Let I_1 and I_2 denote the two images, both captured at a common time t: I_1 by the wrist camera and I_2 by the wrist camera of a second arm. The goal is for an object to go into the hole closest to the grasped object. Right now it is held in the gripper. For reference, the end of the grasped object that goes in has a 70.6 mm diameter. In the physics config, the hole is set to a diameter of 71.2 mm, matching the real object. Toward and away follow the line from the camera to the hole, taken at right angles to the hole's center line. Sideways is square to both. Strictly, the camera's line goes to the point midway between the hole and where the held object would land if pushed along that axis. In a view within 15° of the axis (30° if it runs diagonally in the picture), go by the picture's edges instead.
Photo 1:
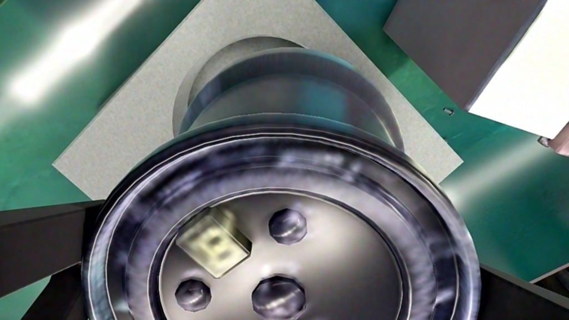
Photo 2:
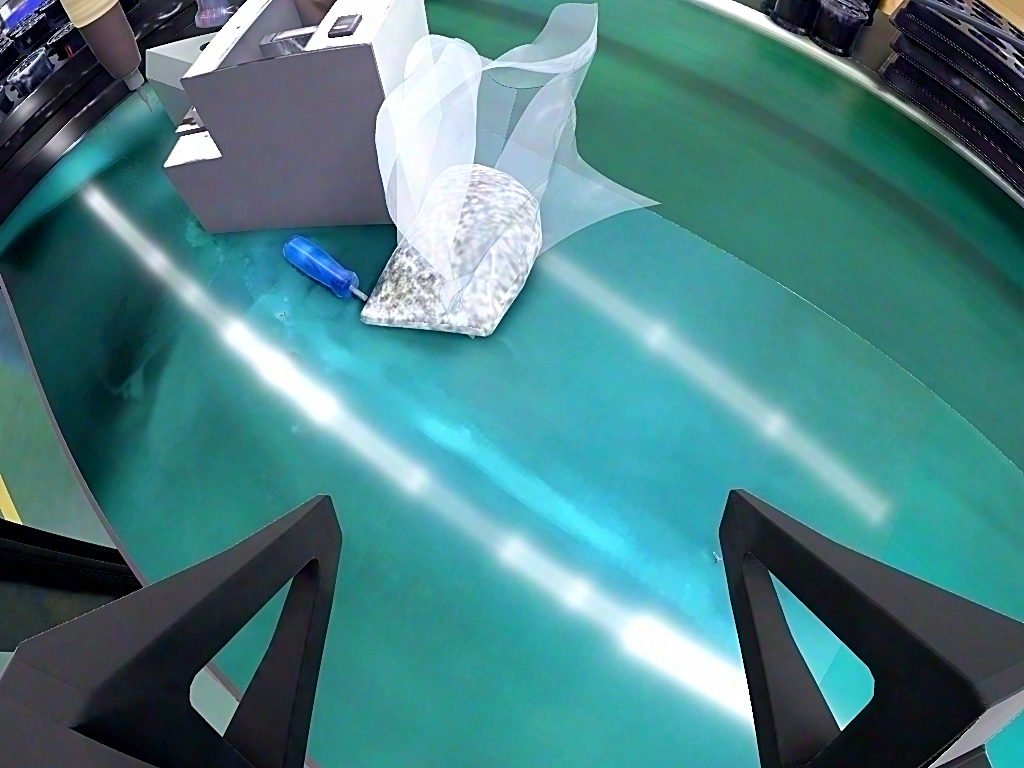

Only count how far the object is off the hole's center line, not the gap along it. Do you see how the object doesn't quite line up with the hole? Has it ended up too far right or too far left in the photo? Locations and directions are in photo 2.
It's ended up too far left.

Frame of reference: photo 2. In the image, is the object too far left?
Yes

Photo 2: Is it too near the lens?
Yes

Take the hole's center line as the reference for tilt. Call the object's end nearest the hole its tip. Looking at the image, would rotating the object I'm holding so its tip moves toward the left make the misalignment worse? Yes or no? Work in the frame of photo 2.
No

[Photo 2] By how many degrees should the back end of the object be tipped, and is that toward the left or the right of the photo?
9°, toward the right.

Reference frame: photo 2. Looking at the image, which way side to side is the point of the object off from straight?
Right
